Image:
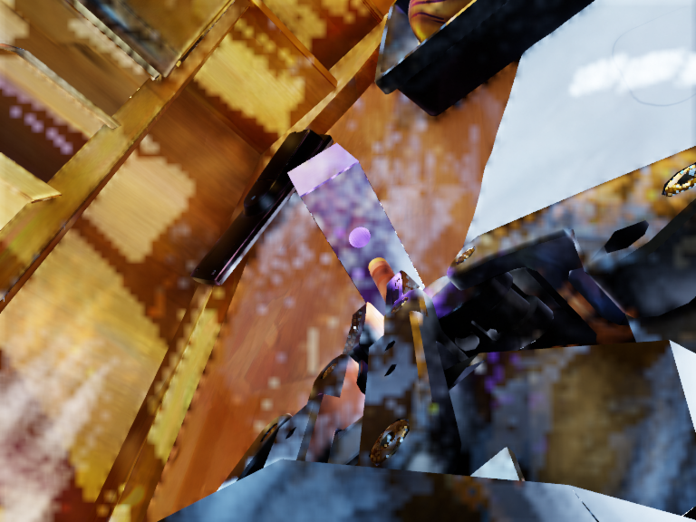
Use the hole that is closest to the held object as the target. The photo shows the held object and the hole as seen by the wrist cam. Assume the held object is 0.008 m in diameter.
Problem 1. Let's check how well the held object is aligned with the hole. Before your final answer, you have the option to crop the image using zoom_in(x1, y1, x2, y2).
zoom_in(320, 210, 420, 310)
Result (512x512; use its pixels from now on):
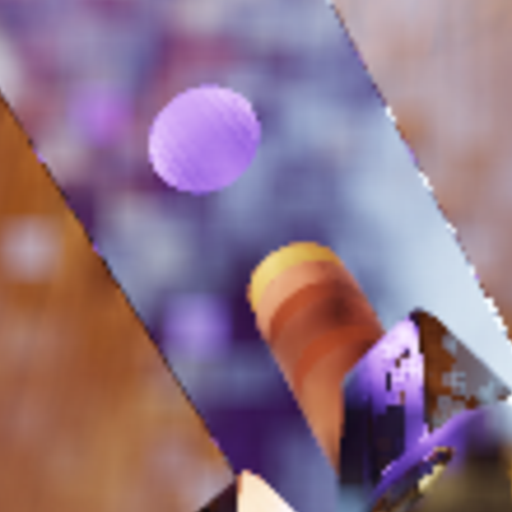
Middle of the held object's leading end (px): [296, 284]
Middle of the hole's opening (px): [204, 140]
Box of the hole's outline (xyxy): [149, 86, 259, 192]
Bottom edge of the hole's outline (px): [204, 192]
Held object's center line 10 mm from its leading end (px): [337, 357]
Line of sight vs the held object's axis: 37°
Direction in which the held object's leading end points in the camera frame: [-0.24, -0.52, 0.82]
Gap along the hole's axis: 13.6 mm
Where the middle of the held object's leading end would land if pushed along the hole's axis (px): [247, 215]
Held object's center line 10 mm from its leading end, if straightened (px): [336, 340]
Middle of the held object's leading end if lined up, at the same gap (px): [251, 204]
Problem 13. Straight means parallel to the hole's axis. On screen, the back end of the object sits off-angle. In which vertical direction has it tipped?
Down
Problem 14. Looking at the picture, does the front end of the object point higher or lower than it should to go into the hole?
higher
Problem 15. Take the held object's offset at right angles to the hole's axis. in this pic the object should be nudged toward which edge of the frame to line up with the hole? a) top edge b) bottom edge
a
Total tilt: 8°
